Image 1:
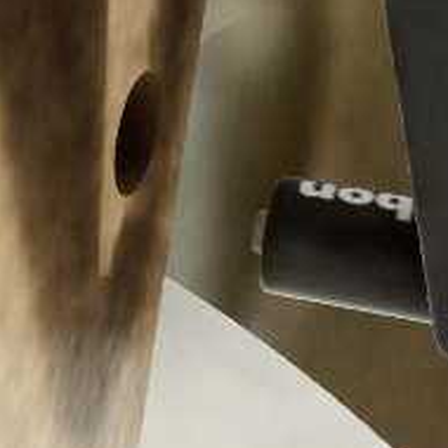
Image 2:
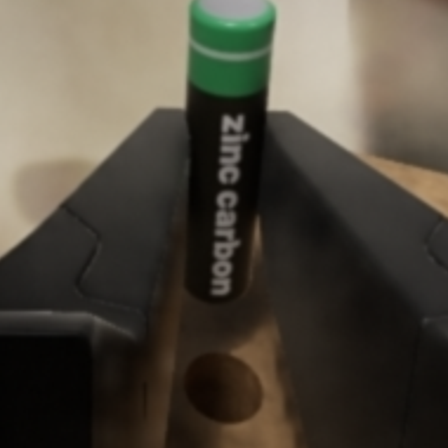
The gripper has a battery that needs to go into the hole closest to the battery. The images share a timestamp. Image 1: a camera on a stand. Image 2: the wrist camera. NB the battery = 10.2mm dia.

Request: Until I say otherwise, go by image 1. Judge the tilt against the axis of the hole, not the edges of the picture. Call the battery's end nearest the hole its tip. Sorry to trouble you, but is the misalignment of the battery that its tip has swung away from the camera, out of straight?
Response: No
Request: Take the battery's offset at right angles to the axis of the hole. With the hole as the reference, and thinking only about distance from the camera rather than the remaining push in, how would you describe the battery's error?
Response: Further from the camera than the target
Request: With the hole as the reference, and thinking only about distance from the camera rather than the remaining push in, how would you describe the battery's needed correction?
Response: Closer to the camera
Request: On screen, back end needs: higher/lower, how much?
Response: Lower, 3°
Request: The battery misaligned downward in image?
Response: Yes
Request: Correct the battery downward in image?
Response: No
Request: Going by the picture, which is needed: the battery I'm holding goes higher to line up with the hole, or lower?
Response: higher
